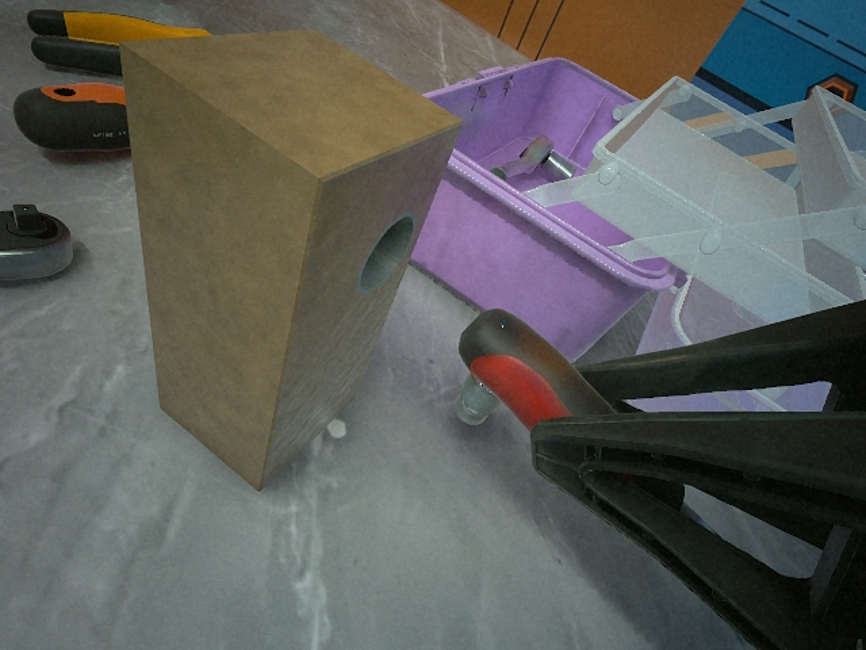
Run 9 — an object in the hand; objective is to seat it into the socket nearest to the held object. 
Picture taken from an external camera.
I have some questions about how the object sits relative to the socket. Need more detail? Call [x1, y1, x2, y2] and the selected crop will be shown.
[220, 110, 720, 610]
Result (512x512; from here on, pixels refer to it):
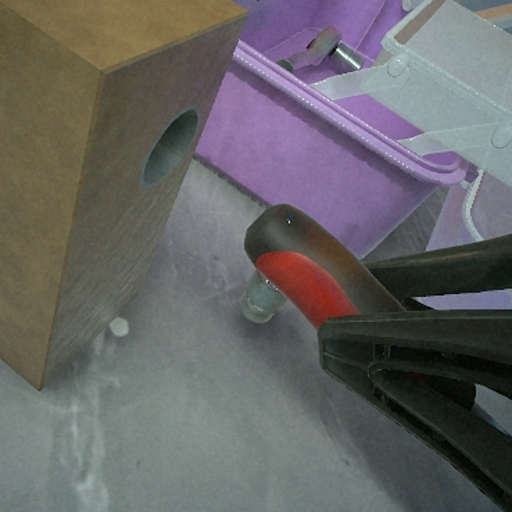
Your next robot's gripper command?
Tilt the object's tail end 9.6° toward the top of the picture and 6.7° nearer to the camera, pivoting on its leading end. Shift the object 2 mm toward the top of the picture and 2 mm nearer to the camera. Then slide it straight in.
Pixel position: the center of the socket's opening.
(171, 148)
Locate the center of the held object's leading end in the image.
(257, 217)
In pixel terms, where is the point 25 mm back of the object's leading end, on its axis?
(327, 286)
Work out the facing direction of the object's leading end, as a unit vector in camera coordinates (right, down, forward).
[-0.71, -0.70, 0.04]
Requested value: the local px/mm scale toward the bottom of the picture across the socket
3.8
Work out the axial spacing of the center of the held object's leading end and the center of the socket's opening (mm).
29 mm
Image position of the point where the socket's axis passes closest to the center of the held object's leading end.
(261, 210)
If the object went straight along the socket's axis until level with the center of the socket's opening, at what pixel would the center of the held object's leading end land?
(169, 155)
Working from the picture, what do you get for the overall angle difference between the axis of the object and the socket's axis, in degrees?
11.7°
